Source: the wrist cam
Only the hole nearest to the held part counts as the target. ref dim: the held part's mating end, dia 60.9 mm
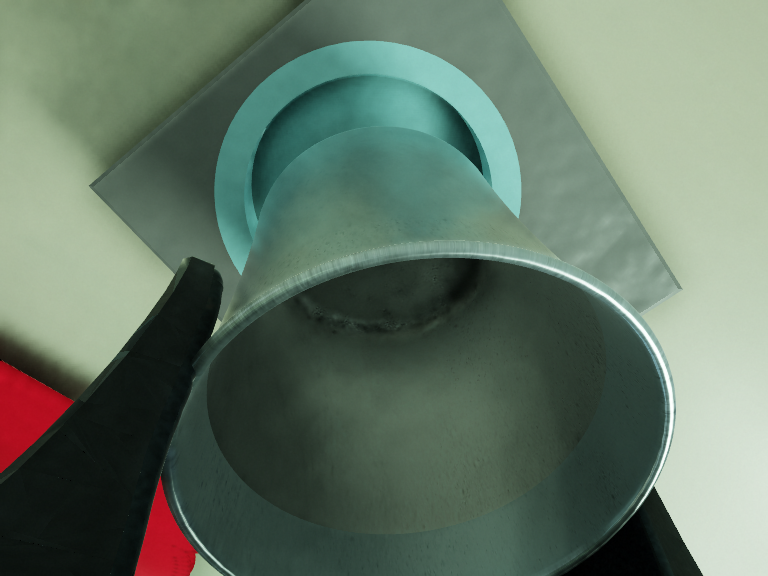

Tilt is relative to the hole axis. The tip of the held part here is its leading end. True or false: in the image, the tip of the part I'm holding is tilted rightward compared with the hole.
False
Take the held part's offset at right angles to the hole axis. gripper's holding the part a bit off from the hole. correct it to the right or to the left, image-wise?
to the left
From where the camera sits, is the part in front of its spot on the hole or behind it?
behind
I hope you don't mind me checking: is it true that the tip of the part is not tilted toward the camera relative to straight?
No
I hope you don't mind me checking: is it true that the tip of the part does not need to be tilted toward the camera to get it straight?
Yes
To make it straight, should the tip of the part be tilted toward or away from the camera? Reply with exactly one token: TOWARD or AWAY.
AWAY
